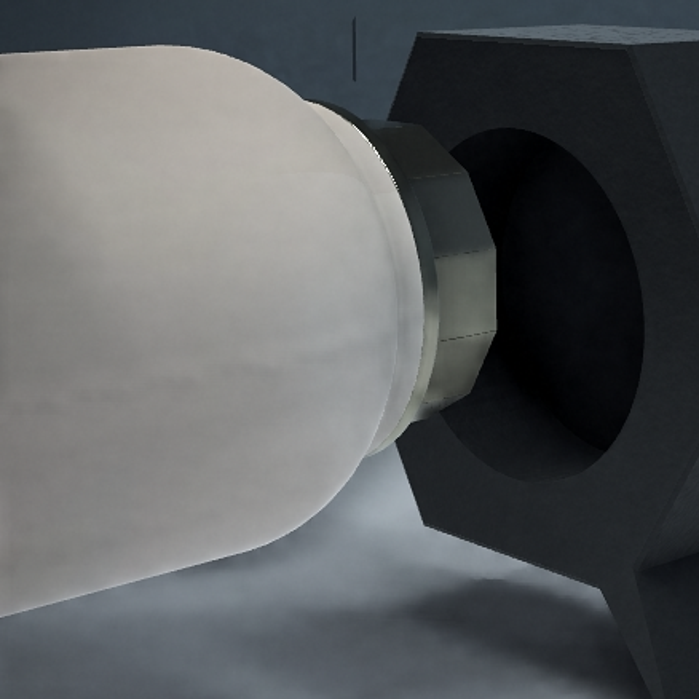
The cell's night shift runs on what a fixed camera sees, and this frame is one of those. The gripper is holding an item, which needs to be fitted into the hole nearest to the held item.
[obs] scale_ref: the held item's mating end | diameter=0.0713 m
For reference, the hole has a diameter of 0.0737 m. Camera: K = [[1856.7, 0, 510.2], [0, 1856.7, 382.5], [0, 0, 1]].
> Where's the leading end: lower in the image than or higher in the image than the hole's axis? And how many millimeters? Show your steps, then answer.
Leading end at (398, 269), hole at (515, 307)
Gap along the axis ≈ 31.2 mm
Pushed straight in, it lands at (517, 251)
Its miss has a component of 55.2 px toward the top of the picture
Scale that way ≈ 4.88 px/mm
Offset = 55.2 / 4.88 = 11.3 mm
=> Higher, 11.3 mm

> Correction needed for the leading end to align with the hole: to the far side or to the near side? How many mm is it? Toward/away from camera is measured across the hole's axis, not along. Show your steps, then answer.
Leading end at (398, 269), hole at (515, 307)
Gap along the axis ≈ 31.2 mm
Pushed straight in, it lands at (517, 251)
Its miss has a component of 11.4 px to the near side
Scale that way ≈ 3.21 px/mm
Offset = 11.4 / 3.21 = 3.6 mm
=> Far side, 3.6 mm

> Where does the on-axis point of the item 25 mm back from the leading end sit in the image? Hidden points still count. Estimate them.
(292, 286)

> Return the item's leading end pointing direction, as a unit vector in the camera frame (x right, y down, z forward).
[0.74, -0.17, 0.65]
